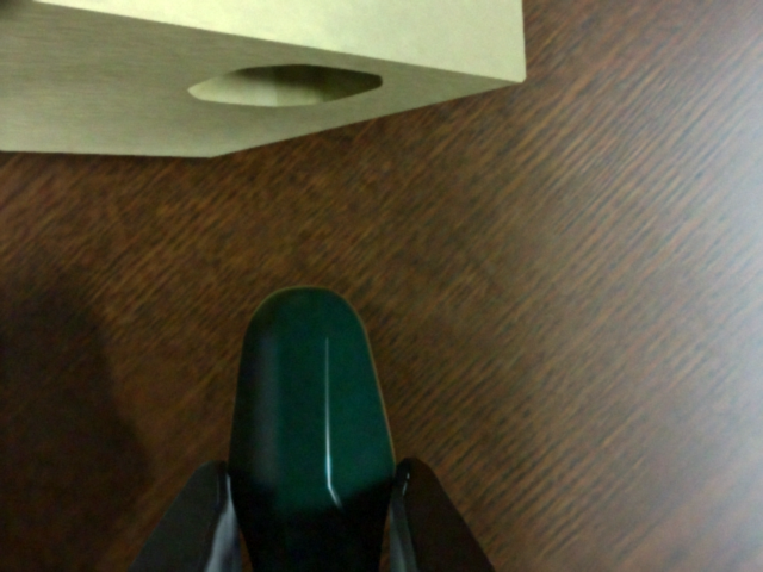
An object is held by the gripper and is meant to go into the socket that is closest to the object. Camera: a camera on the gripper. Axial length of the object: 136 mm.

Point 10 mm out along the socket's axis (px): (293, 173)
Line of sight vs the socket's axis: 78°
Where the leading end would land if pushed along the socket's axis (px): (288, 95)
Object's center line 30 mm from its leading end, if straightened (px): (320, 520)
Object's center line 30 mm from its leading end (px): (315, 526)
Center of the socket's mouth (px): (287, 88)
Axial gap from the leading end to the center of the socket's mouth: 23.4 mm
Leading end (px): (302, 285)

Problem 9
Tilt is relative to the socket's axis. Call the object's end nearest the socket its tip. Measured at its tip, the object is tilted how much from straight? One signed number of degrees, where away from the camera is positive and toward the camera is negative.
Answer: +4°

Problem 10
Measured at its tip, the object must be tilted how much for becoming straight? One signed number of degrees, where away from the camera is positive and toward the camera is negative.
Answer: -4°

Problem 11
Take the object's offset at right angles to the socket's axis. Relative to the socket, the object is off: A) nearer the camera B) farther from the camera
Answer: B

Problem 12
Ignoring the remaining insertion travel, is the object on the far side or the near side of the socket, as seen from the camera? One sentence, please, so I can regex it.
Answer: It is on the far side.
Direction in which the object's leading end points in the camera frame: [-0.06, -1.00, 0.01]

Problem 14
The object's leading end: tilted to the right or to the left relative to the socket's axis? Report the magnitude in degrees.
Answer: Right, 1°
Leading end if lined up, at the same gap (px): (302, 287)
